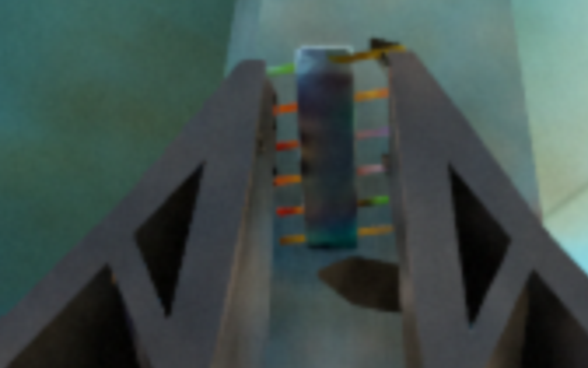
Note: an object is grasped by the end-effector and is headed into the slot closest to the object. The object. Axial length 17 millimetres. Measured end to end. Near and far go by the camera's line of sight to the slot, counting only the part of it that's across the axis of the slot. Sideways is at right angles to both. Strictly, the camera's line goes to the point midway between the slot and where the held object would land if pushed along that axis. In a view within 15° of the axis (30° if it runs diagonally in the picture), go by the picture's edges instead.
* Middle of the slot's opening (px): (386, 286)
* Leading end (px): (341, 243)
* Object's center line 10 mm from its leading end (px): (339, 139)
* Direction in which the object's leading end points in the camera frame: [0.00, 0.73, 0.68]
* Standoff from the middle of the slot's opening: 3.0 mm
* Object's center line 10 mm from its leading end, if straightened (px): (389, 145)
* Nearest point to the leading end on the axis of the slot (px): (401, 261)
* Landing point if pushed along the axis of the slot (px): (328, 269)
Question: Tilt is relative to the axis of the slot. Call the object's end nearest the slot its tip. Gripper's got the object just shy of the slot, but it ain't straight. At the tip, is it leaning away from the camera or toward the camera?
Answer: Away
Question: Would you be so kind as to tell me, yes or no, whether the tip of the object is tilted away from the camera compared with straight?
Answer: Yes
